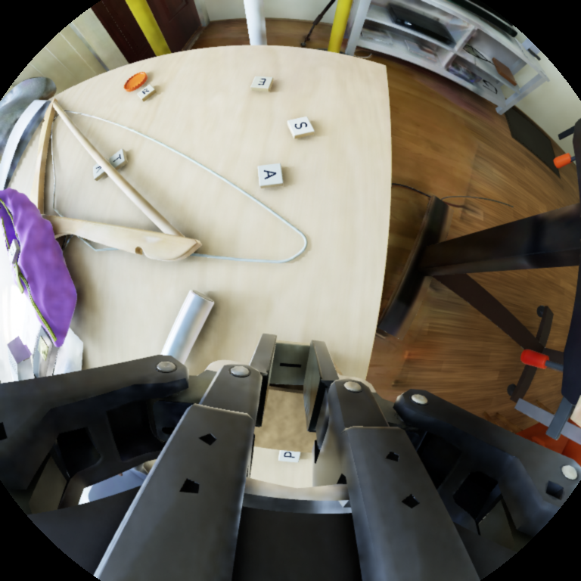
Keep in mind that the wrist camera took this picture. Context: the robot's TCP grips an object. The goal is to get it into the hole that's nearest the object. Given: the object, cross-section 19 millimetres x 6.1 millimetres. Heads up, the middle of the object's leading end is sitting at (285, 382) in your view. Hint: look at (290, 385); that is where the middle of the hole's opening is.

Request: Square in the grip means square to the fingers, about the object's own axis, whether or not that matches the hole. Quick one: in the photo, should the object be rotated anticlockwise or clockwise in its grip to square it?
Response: It should be rotated clockwise in its grip.
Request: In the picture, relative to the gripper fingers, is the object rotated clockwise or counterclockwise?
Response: It's rotated counterclockwise.
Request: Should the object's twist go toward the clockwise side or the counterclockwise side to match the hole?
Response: clockwise
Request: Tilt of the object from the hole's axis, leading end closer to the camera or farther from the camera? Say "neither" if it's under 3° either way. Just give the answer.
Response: neither
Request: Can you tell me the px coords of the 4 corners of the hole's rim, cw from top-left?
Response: (268, 379), (311, 385), (313, 391), (267, 385)
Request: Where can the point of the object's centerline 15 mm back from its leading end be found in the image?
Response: (290, 351)
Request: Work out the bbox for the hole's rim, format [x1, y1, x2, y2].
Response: [267, 379, 313, 391]
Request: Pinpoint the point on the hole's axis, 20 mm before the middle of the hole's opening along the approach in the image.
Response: (297, 345)
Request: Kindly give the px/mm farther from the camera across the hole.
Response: 0.8
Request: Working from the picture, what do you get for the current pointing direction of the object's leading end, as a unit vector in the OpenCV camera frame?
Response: [-0.16, 0.99, 0.00]
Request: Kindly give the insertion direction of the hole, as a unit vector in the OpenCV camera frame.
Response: [-0.16, 0.99, 0.02]
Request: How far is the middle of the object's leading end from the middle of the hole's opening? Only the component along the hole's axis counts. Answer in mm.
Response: 2.5 mm
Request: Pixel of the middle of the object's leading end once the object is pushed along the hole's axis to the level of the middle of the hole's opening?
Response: (284, 387)
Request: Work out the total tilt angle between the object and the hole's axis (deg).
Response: 1°
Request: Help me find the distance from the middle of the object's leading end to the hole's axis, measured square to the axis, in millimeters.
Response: 3.7 mm
